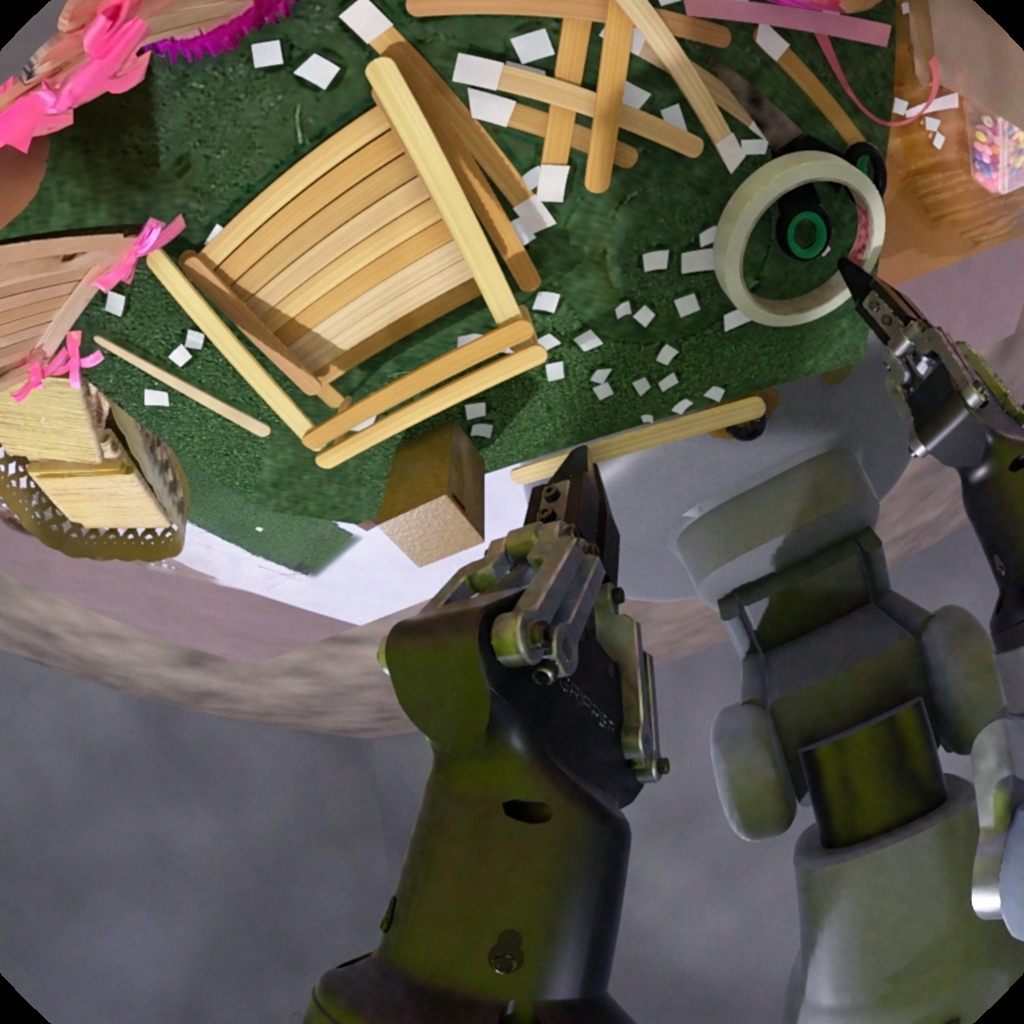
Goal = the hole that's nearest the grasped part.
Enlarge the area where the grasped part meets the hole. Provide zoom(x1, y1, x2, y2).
zoom(430, 400, 610, 580)
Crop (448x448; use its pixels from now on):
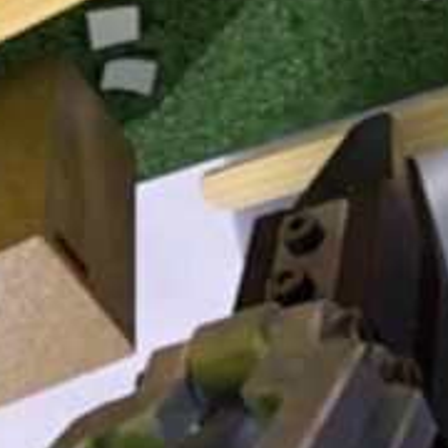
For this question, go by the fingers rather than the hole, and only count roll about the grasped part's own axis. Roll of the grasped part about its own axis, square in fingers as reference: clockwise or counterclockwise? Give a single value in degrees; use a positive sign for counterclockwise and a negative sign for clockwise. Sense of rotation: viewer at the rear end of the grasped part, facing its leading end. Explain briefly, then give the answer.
Across its leading end, its midline runs from (193, 181) to (214, 208)
Square in the fingers, that would run from (193, 179) to (213, 210)
So it's rolled about 9° counterclockwise
Answer: 9
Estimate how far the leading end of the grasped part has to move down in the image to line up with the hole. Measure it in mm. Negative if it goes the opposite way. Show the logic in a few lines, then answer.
Leading end at (203, 195), hole at (71, 255)
Gap along the axis ≈ 26.6 mm
Pushed straight in, it lands at (74, 251)
Its miss has a component of 2.4 px up in the image
Scale that way ≈ 5.5 px/mm
Offset = 2.4 / 5.5 = 0.4 mm
Answer: 0.4
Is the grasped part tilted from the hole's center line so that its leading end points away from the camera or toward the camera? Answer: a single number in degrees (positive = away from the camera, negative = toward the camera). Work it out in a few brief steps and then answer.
If it were straight, the grasped part would be seen about 75° from end-on
It's seen about 64° from end-on
Its rear end leans 75 - 64 = 11° toward the camera, so its leading end points away from the camera
Answer: 11
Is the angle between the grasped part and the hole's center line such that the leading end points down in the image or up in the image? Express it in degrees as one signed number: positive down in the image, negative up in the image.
-6
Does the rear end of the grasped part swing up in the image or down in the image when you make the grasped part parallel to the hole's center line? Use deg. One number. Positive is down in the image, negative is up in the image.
-6
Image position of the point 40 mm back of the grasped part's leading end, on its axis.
(416, 131)
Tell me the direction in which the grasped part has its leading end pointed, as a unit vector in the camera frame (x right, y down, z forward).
[-0.86, 0.23, 0.45]
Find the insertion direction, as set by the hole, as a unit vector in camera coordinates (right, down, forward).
[-0.89, 0.36, 0.29]
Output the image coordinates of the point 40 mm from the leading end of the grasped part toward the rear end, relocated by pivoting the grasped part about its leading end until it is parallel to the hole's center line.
(414, 105)
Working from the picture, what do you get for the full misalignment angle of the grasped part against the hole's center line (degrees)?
12°
